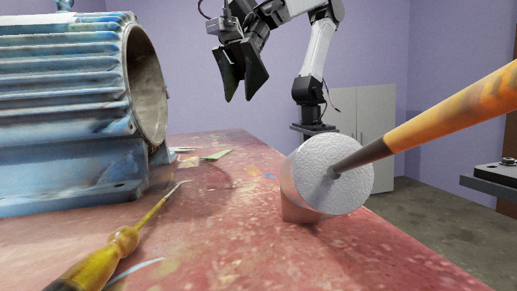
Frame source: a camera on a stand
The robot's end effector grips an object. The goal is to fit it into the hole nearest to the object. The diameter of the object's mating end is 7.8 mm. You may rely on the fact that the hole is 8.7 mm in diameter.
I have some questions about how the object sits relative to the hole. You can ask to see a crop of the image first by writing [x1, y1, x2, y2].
[290, 130, 390, 230]
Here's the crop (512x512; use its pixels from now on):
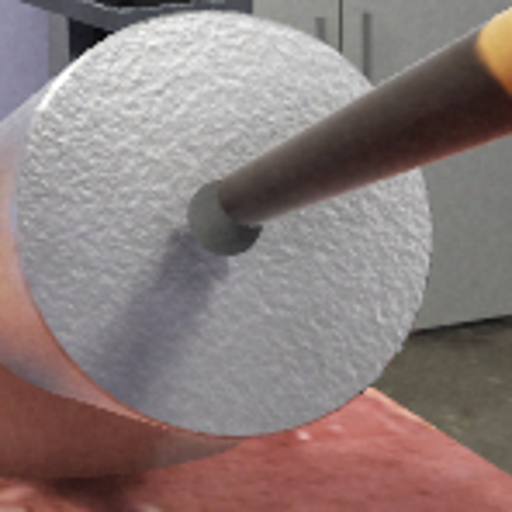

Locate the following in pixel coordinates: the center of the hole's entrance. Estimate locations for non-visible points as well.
(225, 217)

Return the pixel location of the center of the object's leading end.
(240, 199)

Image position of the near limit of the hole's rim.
(188, 225)

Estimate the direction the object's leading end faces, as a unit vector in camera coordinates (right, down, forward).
[-0.10, 0.28, 0.95]

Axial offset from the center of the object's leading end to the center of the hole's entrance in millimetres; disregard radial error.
3.8 mm

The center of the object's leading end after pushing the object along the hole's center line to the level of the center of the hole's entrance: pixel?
(227, 202)

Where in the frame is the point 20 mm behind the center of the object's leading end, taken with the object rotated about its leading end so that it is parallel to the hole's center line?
(317, 182)

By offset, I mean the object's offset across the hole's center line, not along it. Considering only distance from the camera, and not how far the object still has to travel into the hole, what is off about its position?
It is too far from the camera

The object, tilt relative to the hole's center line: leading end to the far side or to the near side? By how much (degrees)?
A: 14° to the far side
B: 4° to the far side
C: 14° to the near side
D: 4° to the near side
D

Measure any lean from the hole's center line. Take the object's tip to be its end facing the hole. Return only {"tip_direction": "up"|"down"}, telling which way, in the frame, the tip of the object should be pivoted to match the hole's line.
{"tip_direction": "up"}

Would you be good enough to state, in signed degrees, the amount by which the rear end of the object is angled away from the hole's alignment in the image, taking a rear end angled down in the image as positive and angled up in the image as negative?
-5°

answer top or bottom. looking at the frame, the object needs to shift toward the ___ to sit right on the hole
bottom

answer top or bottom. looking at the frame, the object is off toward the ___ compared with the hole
top
